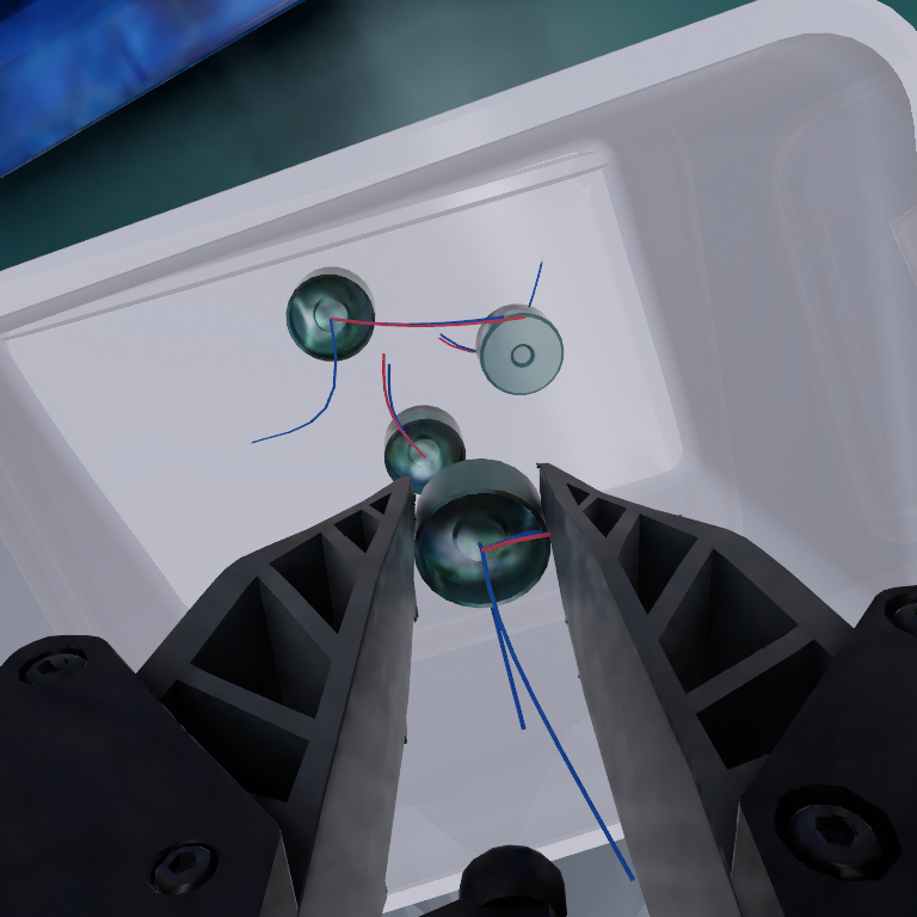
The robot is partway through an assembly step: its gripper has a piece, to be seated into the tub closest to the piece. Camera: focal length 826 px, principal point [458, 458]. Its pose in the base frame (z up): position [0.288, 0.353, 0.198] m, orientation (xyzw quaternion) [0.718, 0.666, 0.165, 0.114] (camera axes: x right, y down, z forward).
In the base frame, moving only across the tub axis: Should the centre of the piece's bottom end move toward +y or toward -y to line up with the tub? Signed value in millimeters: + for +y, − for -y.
-15.8
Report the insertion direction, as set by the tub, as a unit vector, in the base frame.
[0.00, 0.00, -1.00]
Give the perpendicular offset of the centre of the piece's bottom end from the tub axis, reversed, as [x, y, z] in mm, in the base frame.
[9.4, -15.8, 0.0]
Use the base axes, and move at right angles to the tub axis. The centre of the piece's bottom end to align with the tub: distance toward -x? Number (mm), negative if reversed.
-9.4
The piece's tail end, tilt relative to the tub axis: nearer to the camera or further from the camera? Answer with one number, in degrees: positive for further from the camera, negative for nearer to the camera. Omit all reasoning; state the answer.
1
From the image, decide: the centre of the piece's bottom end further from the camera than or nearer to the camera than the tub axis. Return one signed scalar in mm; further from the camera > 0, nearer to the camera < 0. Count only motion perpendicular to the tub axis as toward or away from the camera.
-9.0
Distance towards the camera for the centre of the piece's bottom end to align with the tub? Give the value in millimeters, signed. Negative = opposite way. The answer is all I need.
-9.0
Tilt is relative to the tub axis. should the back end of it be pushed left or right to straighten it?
right
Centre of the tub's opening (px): [382, 572]
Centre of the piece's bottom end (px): [479, 514]
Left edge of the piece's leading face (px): [415, 519]
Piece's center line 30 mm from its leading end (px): [489, 630]
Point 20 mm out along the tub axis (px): [382, 647]
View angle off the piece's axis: 28 deg
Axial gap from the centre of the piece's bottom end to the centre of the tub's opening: 1.2 mm
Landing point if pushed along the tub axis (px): [478, 510]
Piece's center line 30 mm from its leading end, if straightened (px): [505, 624]
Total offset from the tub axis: 18.4 mm
